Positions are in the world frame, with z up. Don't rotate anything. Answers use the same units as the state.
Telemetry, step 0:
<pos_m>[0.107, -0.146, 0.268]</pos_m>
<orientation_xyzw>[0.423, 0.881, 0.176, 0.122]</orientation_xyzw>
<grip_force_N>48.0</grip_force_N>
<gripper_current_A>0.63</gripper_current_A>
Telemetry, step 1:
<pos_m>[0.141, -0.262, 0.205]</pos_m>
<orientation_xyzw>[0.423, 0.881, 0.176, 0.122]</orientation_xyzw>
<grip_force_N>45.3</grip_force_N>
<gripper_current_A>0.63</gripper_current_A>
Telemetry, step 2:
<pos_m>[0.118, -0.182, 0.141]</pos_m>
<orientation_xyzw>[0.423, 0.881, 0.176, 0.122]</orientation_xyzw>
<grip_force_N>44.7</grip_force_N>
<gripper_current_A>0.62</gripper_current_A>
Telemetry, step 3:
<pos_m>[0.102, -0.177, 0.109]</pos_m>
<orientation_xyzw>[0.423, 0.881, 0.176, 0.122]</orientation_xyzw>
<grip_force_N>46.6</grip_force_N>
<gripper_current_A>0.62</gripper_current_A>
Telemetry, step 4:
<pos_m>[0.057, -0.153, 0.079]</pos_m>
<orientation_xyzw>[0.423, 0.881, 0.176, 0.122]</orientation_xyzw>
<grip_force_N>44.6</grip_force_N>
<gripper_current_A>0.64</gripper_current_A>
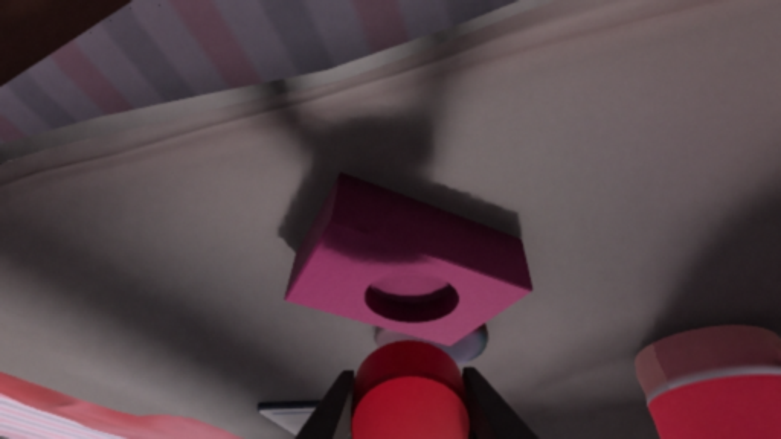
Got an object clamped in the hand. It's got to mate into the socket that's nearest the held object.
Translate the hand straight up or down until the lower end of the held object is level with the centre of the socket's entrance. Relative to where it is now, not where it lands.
[0.000, 0.000, -0.031]

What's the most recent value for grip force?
44.6 N

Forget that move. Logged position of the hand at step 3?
[0.102, -0.177, 0.109]
